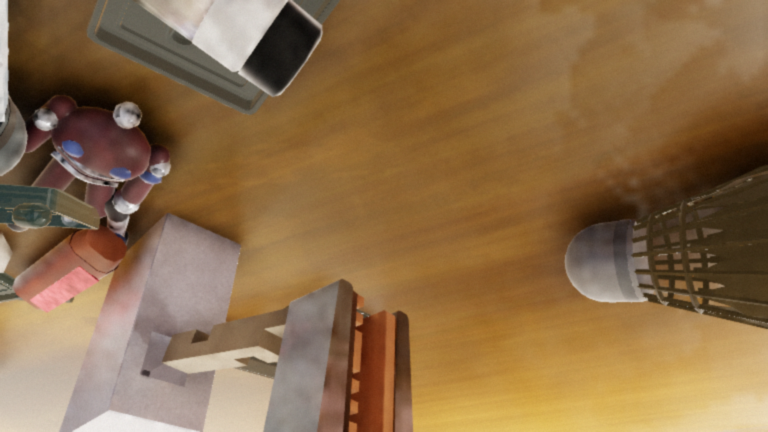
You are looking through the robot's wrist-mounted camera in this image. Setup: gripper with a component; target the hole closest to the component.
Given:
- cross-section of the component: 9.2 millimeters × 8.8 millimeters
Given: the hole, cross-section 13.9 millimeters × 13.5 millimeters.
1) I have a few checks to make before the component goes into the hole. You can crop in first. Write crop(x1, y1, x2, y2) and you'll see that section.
crop(110, 290, 250, 430)
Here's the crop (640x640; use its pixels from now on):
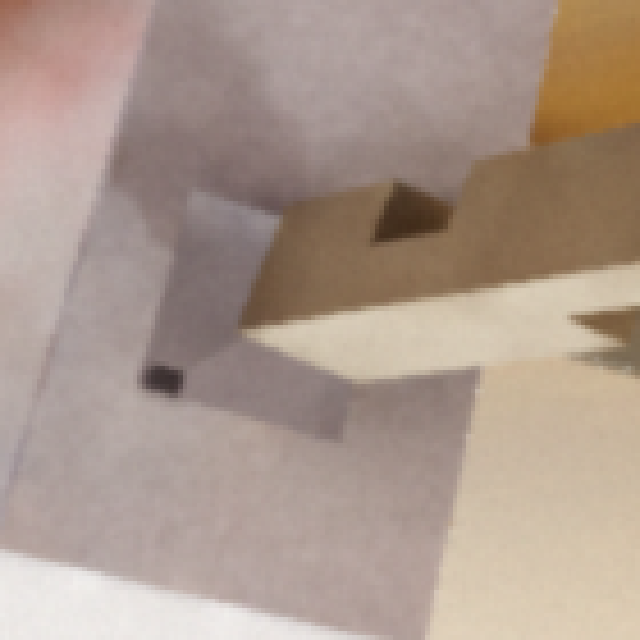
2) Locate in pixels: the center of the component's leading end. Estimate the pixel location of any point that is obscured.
(321, 293)
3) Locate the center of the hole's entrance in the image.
(266, 315)
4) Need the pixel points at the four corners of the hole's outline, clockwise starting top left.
(192, 188), (385, 250), (340, 443), (136, 386)
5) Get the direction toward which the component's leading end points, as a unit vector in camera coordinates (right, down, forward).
[-0.71, 0.24, 0.66]
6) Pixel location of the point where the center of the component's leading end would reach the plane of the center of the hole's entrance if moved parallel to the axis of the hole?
(307, 302)
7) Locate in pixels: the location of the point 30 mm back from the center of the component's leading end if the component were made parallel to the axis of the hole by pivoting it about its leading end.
(551, 153)
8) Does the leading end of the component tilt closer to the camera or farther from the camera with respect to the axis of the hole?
farther
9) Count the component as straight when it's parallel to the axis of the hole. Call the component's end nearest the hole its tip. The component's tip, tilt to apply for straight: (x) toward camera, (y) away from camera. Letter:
x
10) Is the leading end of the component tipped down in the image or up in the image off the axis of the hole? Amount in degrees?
up, 10°
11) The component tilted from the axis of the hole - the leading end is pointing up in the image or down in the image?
up
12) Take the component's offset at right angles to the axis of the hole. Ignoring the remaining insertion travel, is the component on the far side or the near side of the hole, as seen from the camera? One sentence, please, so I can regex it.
It is on the far side.
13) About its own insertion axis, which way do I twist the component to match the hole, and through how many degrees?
Counterclockwise, through 4 degrees.
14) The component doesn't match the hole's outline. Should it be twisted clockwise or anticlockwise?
anticlockwise
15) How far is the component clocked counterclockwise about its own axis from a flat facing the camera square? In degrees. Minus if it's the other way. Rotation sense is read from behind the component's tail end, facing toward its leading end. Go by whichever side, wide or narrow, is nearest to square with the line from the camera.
-31
